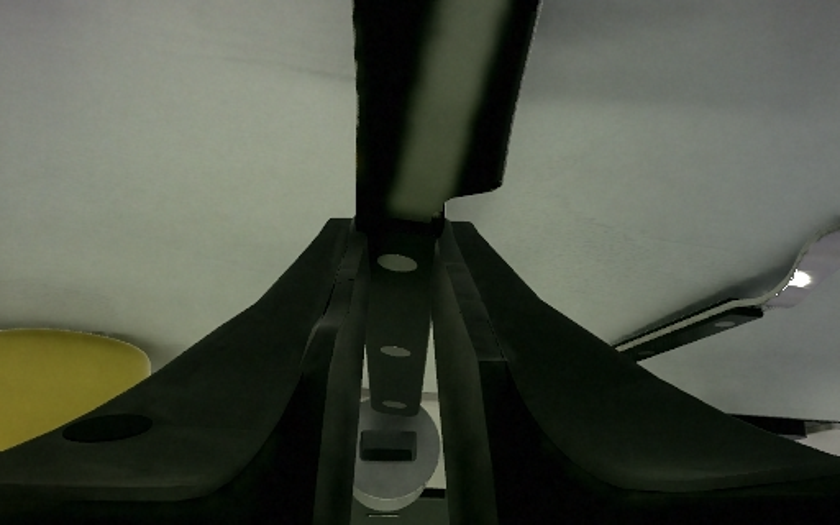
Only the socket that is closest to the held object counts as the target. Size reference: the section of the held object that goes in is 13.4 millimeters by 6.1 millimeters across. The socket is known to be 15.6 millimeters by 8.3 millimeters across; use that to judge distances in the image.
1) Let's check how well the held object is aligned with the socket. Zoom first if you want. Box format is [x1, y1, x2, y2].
[320, 330, 490, 500]
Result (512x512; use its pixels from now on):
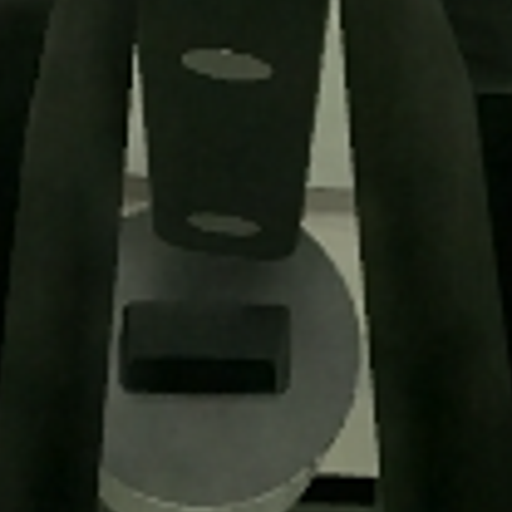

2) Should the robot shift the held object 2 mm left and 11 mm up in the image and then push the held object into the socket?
Not yet. That move goes the wrong way. Tilt the held object's rear end 3° down in the image, pivoting on its leading end. Roll it 7° counterclockwise, as seen from its rear end. Shift the held object 2 mm left and 11 mm down in the image. Then guide it straight in.
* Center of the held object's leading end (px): x=227, y=229
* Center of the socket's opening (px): x=205, y=348
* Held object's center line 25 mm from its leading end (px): x=230, y=156
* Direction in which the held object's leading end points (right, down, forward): [-0.04, 0.40, 0.91]

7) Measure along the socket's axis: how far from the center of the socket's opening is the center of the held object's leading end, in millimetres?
Hard to tell when looking along the axis: probably 0 to 7 mm. A look from the side would help.
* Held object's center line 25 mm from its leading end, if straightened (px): x=234, y=173
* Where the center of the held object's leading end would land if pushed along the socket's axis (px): x=227, y=232
